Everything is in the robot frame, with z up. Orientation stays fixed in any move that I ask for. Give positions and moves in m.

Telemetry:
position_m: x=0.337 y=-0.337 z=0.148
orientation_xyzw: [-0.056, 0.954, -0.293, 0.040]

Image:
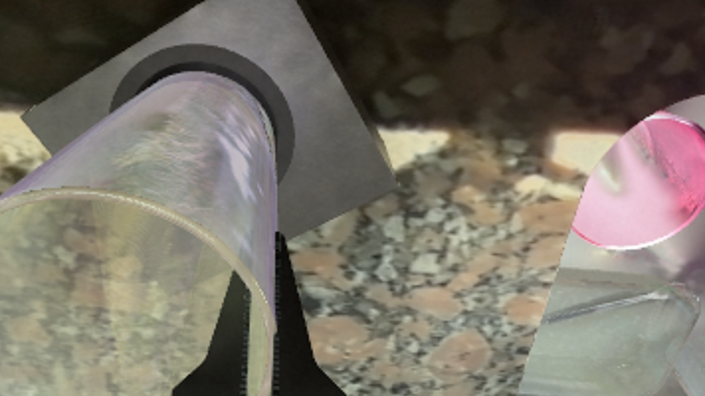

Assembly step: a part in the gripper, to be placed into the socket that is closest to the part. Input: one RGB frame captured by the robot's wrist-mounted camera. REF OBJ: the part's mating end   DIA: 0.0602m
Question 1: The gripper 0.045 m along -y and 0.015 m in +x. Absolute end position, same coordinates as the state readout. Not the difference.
x=0.352 y=-0.382 z=0.148

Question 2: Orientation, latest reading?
[-0.056, 0.954, -0.293, 0.040]
